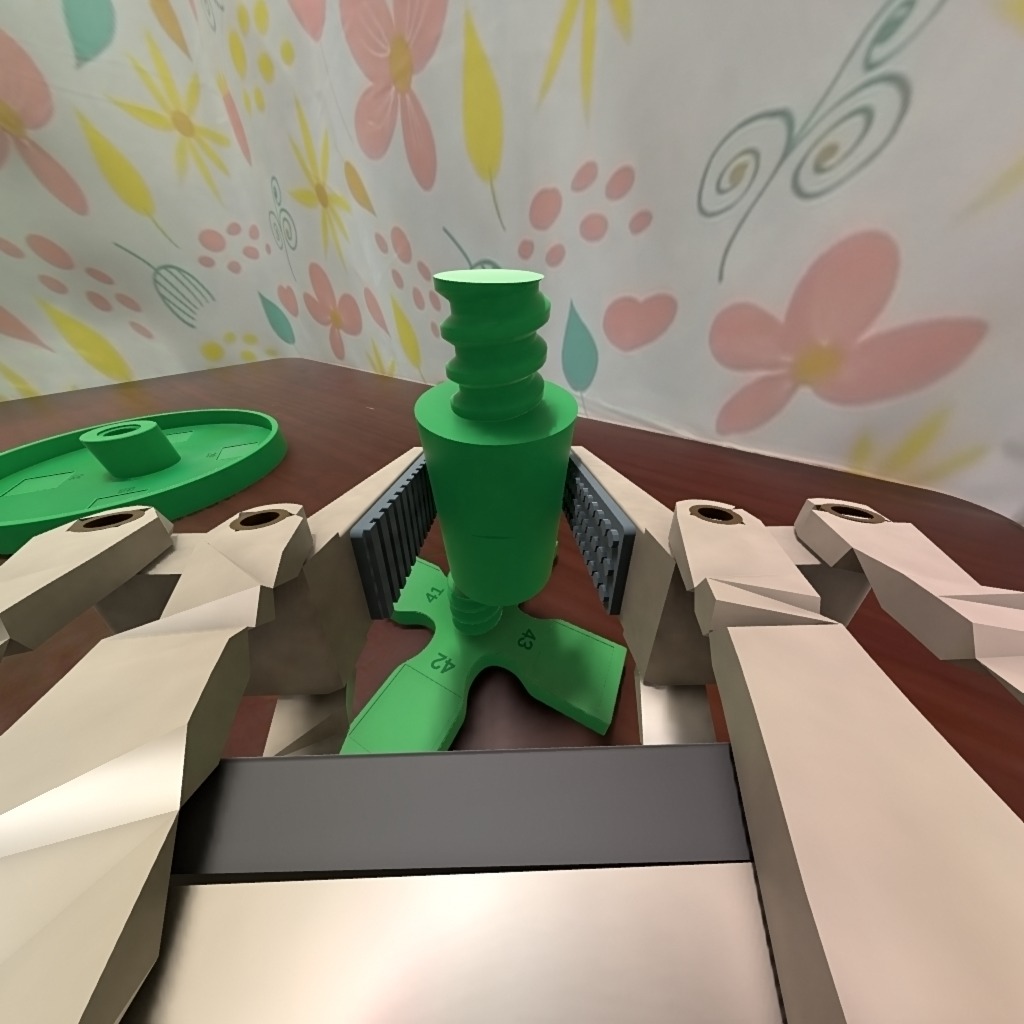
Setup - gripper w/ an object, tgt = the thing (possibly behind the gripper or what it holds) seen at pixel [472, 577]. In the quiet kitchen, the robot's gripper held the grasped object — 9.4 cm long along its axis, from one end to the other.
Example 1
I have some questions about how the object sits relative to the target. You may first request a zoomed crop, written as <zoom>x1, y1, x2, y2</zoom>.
<zoom>370, 350, 680, 660</zoom>
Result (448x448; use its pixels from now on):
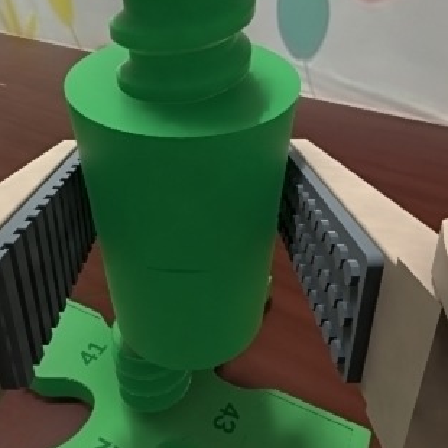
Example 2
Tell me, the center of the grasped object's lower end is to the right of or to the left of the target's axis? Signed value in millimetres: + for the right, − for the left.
12
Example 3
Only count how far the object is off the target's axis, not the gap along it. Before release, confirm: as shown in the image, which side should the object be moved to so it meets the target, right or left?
Left
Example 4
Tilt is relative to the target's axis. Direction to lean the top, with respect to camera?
Away from the camera.
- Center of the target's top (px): [148, 328]
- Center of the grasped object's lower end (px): [189, 303]
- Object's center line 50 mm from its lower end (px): [185, 155]
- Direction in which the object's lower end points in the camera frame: [-0.01, 0.72, 0.69]
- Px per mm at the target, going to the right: 3.5
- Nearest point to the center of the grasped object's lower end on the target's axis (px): [146, 311]
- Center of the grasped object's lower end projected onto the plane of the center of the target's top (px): [190, 320]
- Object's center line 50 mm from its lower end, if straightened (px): [186, 142]
